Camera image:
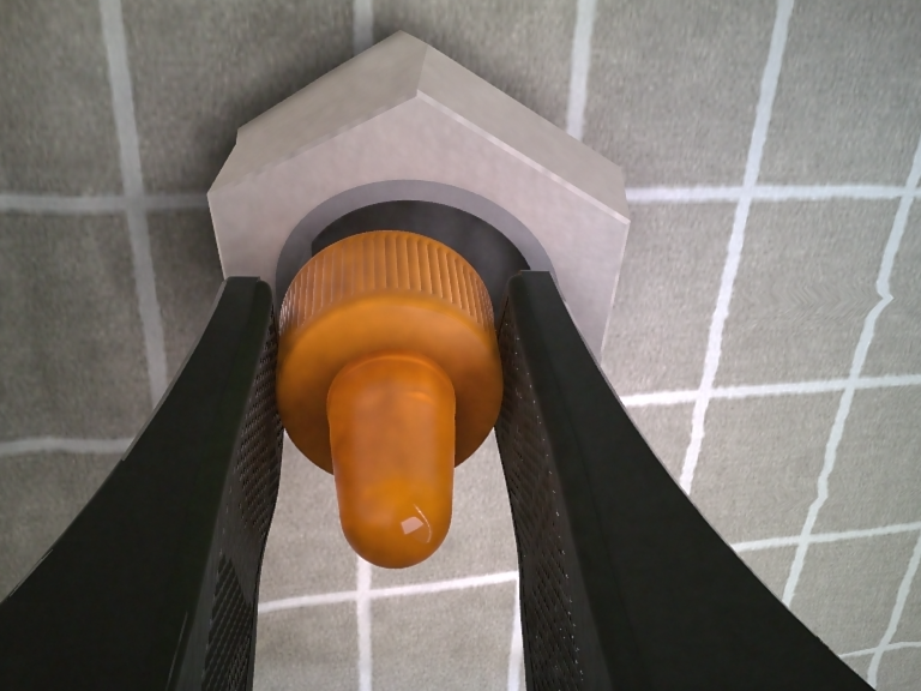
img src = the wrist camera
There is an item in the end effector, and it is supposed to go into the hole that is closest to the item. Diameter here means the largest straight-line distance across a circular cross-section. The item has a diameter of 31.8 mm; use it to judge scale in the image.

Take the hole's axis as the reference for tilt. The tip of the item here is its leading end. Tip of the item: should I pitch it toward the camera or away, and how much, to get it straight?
Toward, 14°
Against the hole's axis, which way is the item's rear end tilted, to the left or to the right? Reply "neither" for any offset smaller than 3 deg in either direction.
Right
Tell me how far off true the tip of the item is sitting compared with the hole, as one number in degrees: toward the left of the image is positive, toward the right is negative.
7°
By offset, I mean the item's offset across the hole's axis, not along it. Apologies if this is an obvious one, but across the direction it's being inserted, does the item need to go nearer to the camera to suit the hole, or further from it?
nearer
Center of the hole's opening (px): (417, 305)
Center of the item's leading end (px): (388, 328)
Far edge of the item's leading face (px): (376, 415)
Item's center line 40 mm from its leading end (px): (398, 505)
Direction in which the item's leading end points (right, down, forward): [-0.11, -0.49, 0.87]
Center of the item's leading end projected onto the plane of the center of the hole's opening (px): (393, 305)
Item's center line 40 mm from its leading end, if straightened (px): (342, 558)
